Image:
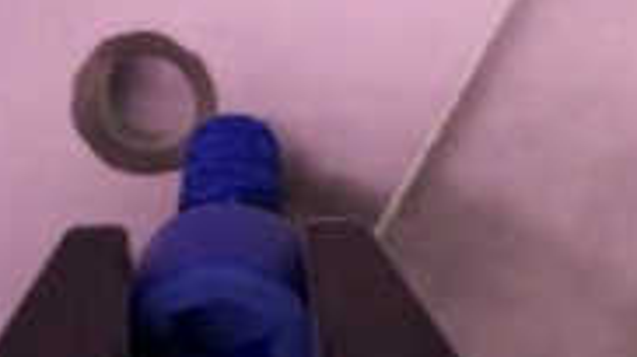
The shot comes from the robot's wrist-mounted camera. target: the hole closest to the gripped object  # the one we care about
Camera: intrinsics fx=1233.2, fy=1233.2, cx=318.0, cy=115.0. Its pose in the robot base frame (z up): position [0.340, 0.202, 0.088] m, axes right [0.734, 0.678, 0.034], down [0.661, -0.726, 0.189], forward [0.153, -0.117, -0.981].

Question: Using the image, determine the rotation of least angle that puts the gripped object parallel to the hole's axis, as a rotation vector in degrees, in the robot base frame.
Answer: [-10, -9, 0]
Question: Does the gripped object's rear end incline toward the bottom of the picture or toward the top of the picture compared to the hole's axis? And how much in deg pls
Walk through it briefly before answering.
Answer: Leading end at (233, 153)
20 mm back along its center line: (222, 277)
If it were straight, that would be at (224, 215)
The difference has a component of 63.6 px toward the bottom of the picture
At about 13.5 px/mm, that's 63.6 / 13.5 = 4.7 mm
Its rear end leans asin(4.7 / 20) = 14° that way, so its leading end points toward the top of the picture
=> Down, 14°
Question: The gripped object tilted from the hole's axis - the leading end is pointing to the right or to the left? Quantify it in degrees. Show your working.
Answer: Leading end at (233, 153)
20 mm back along its center line: (222, 277)
If it were straight, that would be at (224, 215)
The difference has a component of 3.3 px to the left
At about 14.06 px/mm, that's 3.3 / 14.06 = 0.2 mm
Its rear end leans asin(0.2 / 20) = 1° that way, so its leading end points to the right
=> Right, 1°
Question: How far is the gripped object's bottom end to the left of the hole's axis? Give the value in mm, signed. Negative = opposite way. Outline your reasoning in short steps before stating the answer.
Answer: Leading end at (233, 153), hole at (144, 105)
Gap along the axis ≈ 1.8 mm
Pushed straight in, it lands at (234, 149)
Its miss has a component of 88.8 px to the right
Scale that way ≈ 11.45 px/mm
Offset = 88.8 / 11.45 = 7.8 mm
=> -7.8
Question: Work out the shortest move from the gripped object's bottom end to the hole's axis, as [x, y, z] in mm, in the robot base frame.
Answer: [-8.4, -2.3, 0.0]
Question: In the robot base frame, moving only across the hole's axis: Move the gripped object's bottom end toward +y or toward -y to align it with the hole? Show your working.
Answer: Move to the right ≈ -7.8 mm, along [0.73, 0.68, 0.00]
Move toward the bottom of the picture ≈ -4.0 mm, along [0.68, -0.73, 0.00]
y: -7.8 × 0.68 + -4.0 × -0.73 = -2.4 mm
=> -y
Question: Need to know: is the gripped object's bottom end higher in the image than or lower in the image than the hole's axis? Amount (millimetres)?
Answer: Lower, 4.0 mm
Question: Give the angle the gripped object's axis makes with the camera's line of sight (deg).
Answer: 26°
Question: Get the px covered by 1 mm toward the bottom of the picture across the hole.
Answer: 11.3
